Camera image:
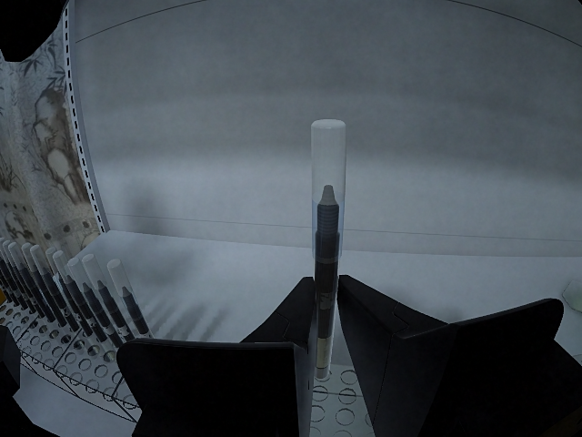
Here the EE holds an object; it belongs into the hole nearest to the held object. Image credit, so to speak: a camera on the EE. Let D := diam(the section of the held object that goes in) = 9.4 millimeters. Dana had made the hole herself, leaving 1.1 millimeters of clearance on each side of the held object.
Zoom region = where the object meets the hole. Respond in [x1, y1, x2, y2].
[260, 310, 360, 410]
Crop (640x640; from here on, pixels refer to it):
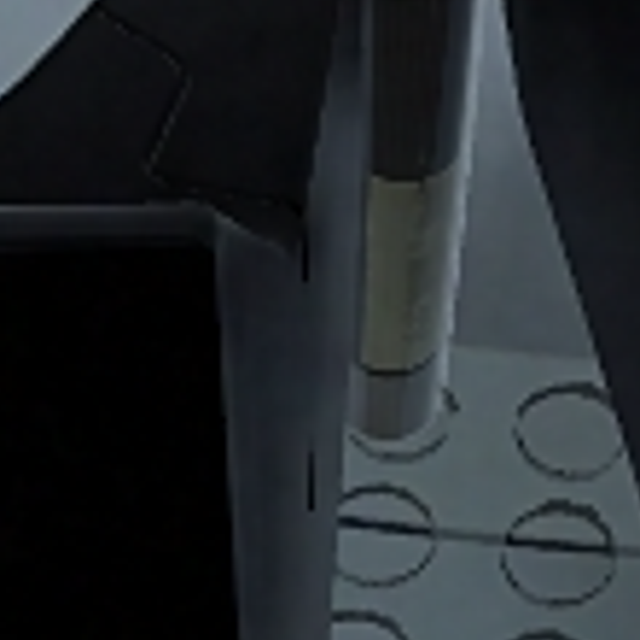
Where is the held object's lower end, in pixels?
[387, 399]
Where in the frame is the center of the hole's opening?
[377, 532]
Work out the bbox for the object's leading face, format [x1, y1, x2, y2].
[333, 353, 442, 446]
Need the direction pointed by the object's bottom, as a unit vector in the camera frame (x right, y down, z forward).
[0.05, 0.85, 0.52]
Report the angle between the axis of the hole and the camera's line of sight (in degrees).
27 degrees
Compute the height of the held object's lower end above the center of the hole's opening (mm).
34 mm
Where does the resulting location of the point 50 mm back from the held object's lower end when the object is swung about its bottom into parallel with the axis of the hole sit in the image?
[413, 19]
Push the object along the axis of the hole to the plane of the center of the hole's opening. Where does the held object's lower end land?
[373, 566]
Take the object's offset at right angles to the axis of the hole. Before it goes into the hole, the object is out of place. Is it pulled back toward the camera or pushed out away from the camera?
Pulled back
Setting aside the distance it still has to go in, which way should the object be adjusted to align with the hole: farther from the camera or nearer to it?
Farther
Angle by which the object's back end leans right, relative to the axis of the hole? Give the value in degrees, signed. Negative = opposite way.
0
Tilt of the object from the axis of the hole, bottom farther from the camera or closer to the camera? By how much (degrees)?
farther, 4 degrees
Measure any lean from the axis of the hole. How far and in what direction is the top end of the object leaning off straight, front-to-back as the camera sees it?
4° toward the camera
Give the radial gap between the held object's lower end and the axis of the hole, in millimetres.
4 mm
